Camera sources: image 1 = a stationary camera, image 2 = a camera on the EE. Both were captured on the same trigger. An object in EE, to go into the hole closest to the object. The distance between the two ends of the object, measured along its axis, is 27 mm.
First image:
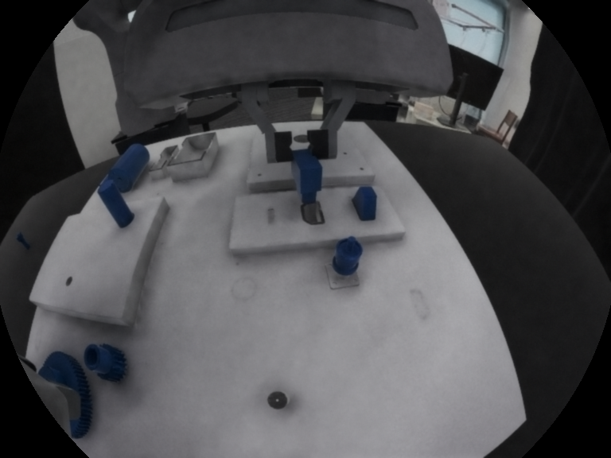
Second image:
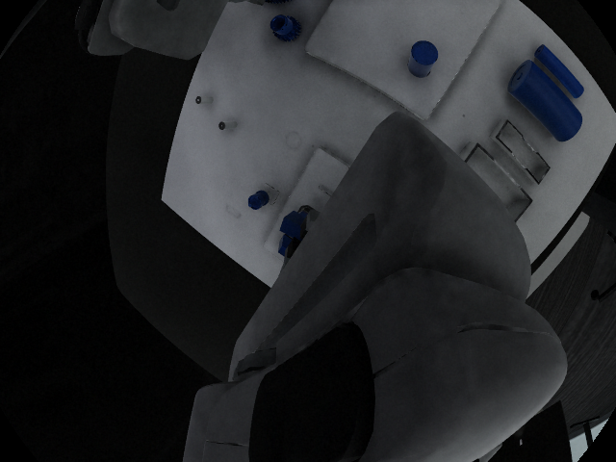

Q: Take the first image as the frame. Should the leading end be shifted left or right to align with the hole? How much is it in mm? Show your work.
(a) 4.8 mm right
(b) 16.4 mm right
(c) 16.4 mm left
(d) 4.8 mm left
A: Leading end at (305, 194), hole at (311, 212)
Gap along the axis ≈ 15.0 mm
Pushed straight in, it lands at (304, 211)
Its miss has a component of 7.1 px left
Scale that way ≈ 1.47 px/mm
Offset = 7.1 / 1.47 = 4.8 mm
Answer: a
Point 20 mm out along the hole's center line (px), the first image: (313, 188)
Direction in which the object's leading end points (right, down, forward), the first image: [-0.03, 0.64, 0.77]
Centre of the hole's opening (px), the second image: (310, 215)
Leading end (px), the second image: (308, 218)
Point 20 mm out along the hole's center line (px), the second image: (302, 224)
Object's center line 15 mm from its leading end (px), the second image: (300, 225)
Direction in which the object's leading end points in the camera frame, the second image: [0.37, -0.39, 0.84]
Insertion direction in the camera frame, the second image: [0.34, -0.40, 0.85]
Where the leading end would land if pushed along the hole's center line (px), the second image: (314, 212)
